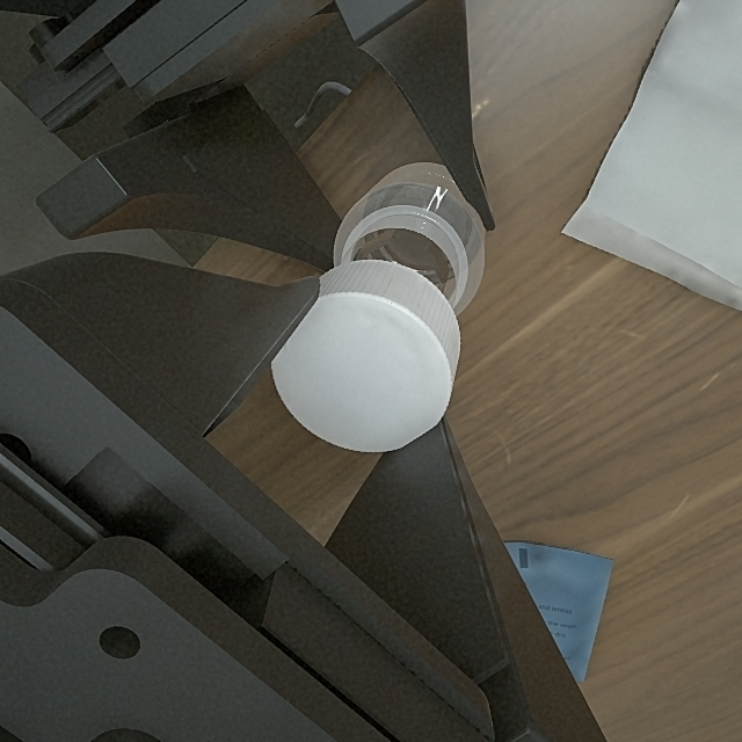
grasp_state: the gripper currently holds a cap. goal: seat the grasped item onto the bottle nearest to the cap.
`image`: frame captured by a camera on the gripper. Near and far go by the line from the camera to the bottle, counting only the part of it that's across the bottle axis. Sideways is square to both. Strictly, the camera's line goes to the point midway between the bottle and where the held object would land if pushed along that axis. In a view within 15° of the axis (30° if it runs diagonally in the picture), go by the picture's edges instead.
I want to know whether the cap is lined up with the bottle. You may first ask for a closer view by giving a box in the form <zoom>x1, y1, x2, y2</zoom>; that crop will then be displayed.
<zoom>250, 190, 530, 470</zoom>
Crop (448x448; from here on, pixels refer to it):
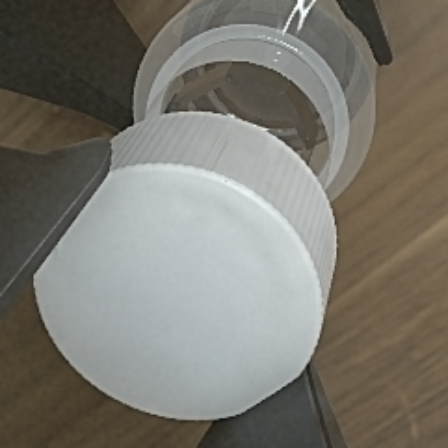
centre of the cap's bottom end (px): (203, 237)
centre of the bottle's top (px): (234, 153)
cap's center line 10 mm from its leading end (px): (187, 272)
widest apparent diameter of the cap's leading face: 267 px
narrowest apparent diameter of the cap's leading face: 232 px
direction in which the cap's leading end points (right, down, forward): [0.21, -0.50, 0.84]
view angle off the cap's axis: 30°
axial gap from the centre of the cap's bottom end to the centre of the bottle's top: 32.1 mm
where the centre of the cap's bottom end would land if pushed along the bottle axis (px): (233, 164)
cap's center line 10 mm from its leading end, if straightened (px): (190, 267)

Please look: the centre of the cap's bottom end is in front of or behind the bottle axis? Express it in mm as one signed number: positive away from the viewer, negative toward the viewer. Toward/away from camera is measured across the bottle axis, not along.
1.9

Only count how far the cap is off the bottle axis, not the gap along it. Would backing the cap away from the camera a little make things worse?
Yes

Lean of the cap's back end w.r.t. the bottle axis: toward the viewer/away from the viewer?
away

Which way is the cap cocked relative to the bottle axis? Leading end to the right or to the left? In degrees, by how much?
1° right
